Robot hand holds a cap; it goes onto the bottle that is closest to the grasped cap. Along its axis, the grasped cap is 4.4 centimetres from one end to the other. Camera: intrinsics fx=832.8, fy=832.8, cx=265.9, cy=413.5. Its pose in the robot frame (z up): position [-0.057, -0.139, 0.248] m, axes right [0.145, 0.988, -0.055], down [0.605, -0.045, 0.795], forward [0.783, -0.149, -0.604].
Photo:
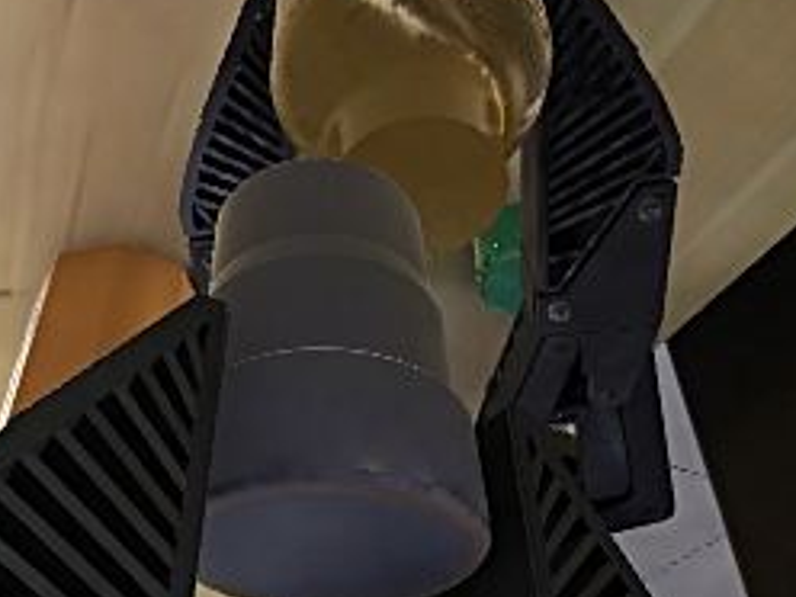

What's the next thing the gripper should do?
Swing the cap's tail end 4° to the near side, pivoting on its leading end. Shift the cap 13.8 mm right and 5.2 mm to the far side. Then slide it straight on.

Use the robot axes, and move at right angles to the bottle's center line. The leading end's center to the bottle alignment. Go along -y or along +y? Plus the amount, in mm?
+y, 13.7 mm

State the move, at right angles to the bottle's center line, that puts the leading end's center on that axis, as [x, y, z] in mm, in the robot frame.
[5.5, 13.7, 0.0]

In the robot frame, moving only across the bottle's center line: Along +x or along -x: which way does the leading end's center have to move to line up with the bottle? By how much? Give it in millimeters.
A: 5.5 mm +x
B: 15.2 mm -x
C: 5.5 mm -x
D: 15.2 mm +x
A
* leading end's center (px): (317, 239)
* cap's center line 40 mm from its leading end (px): (317, 517)
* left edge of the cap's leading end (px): (216, 246)
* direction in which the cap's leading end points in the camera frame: [0.04, -0.83, 0.55]
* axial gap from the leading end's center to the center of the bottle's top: 14.6 mm
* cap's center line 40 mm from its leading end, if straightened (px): (310, 505)
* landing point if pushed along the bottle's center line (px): (319, 169)
